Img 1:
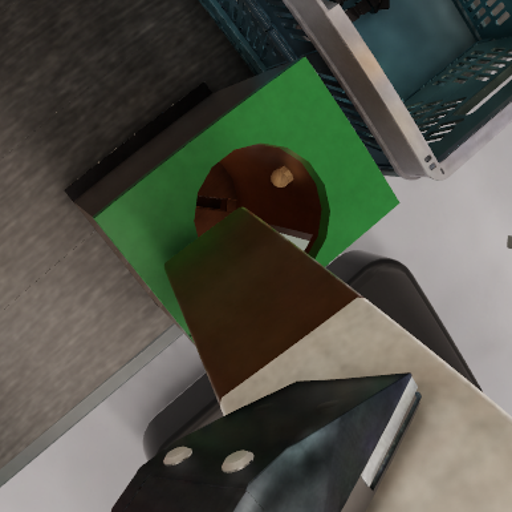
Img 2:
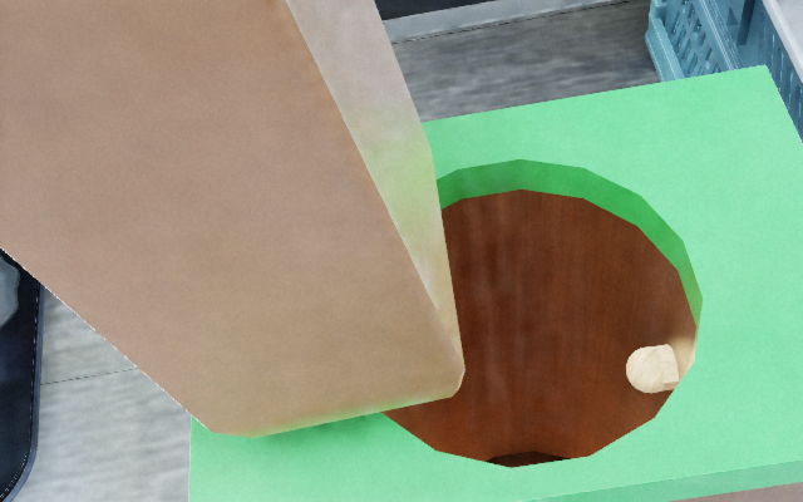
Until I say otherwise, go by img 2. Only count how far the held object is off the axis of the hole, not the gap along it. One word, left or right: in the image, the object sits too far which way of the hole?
left

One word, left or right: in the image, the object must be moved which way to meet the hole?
right

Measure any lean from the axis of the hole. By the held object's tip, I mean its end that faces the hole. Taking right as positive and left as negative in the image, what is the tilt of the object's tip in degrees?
8°

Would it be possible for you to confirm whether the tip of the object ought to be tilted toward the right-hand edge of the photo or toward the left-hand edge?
It ought to be tilted toward the left-hand edge.

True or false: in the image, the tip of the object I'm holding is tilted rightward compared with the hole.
True

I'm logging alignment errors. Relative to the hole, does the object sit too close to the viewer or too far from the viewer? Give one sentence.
It sits too close to the viewer.

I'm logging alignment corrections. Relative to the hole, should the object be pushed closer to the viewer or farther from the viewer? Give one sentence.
It should be pushed farther from the viewer.

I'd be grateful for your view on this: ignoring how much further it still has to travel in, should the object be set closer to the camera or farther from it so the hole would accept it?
farther
